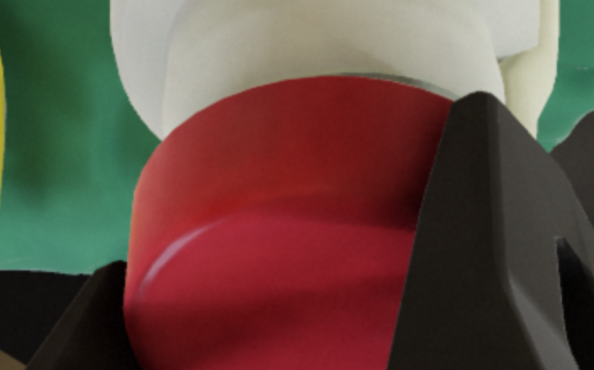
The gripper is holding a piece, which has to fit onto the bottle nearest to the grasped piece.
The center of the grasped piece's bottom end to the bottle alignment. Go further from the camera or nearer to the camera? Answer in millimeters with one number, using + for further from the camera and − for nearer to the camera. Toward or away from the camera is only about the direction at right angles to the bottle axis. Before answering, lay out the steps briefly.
Leading end at (338, 223), bottle at (348, 196)
Gap along the axis ≈ 4.6 mm
Pushed straight on, it lands at (335, 187)
Its miss has a component of 10.0 px nearer to the camera
Scale that way ≈ 7.08 px/mm
Offset = 10.0 / 7.08 = 1.4 mm
=> 1.4

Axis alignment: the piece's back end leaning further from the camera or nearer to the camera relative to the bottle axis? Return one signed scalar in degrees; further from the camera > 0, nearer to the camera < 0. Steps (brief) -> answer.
Leading end at (338, 223)
10 mm back along its center line: (337, 306)
If it were straight, that would be at (345, 306)
The difference has a component of 0.9 px nearer to the camera
At about 7.01 px/mm, that's 0.9 / 7.01 = 0.1 mm
Its back end leans asin(0.1 / 10) = 1° that way, so its leading end points further from the camera
=> -1

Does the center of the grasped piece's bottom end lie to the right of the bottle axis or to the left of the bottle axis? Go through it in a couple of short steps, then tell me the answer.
Leading end at (338, 223), bottle at (348, 196)
Gap along the axis ≈ 4.6 mm
Pushed straight on, it lands at (335, 187)
Its miss has a component of 11.9 px to the left
Scale that way ≈ 10.48 px/mm
Offset = 11.9 / 10.48 = 1.1 mm
=> Left

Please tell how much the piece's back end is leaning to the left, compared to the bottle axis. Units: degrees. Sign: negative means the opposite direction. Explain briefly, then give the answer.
Leading end at (338, 223)
10 mm back along its center line: (337, 306)
If it were straight, that would be at (345, 306)
The difference has a component of 8.1 px to the left
At about 11.16 px/mm, that's 8.1 / 11.16 = 0.7 mm
Its back end leans asin(0.7 / 10) = 4° that way, so its leading end points to the right
=> 4

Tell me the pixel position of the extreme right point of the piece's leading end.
(543, 217)

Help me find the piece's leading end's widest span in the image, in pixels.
410 px

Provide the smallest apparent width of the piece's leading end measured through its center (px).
275 px

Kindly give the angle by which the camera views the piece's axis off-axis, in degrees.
48 degrees

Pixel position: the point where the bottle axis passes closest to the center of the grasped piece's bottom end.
(351, 232)

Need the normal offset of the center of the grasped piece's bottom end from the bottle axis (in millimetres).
1.8 mm
